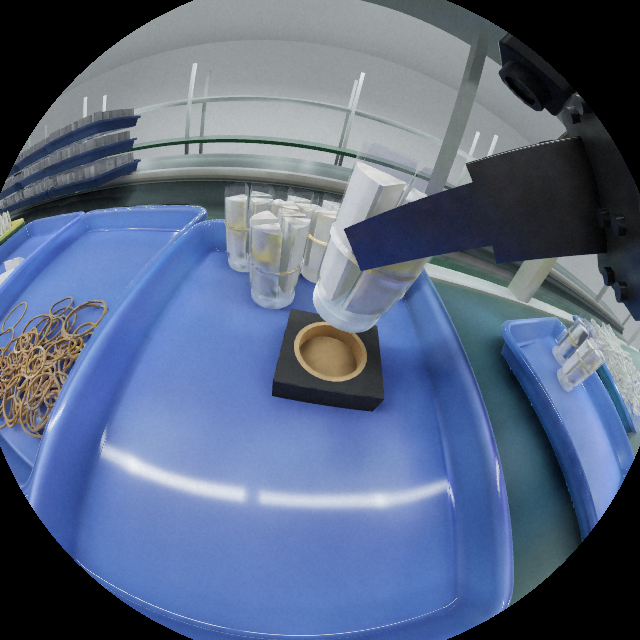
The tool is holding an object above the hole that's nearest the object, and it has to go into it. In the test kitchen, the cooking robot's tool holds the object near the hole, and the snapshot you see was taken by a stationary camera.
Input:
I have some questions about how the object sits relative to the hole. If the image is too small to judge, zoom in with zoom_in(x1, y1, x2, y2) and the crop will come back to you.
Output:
zoom_in(160, 80, 490, 410)
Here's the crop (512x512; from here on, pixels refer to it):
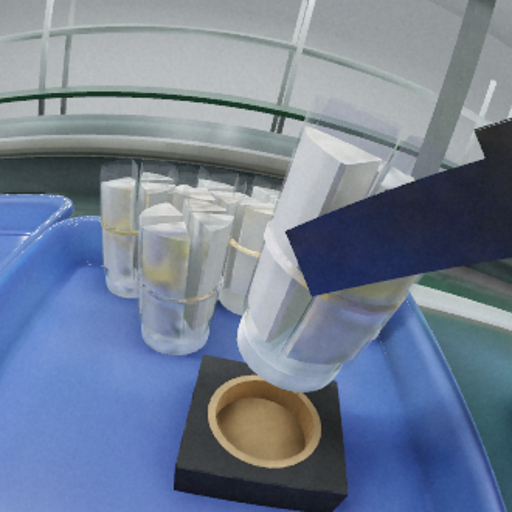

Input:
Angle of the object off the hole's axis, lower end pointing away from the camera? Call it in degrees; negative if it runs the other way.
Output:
6

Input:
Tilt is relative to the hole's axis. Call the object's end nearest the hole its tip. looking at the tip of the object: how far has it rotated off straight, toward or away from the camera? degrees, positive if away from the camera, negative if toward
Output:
+6°
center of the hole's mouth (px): (266, 417)
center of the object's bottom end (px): (288, 349)

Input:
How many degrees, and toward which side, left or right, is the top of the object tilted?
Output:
7 degrees, right
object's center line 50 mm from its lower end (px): (354, 226)
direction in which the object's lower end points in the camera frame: [-0.27, 0.58, 0.77]
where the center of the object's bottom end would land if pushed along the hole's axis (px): (266, 410)
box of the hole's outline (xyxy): [215, 380, 314, 460]
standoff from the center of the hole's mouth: 33.1 mm
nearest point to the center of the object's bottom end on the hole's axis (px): (288, 356)

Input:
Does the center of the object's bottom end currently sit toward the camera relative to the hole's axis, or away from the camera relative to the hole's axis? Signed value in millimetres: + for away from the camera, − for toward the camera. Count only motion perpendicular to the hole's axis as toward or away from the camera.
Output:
3.6
